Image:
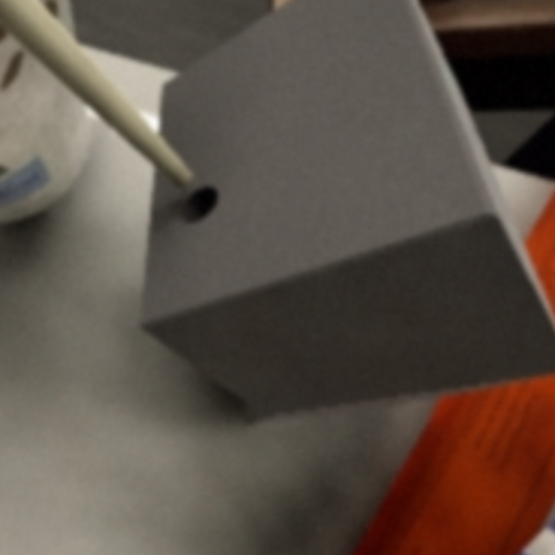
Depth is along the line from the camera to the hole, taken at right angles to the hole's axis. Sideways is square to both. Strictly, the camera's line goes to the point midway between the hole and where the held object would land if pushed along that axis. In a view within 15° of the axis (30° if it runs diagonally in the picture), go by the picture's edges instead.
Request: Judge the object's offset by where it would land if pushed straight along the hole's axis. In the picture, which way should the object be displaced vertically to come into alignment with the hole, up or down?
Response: Down
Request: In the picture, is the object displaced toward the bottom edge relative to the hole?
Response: No
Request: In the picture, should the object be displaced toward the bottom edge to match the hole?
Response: Yes
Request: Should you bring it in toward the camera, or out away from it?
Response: In toward the camera
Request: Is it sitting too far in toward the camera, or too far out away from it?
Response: Too far out away from it
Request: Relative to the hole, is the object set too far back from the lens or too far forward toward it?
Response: Too far back from the lens, 3.8 mm.
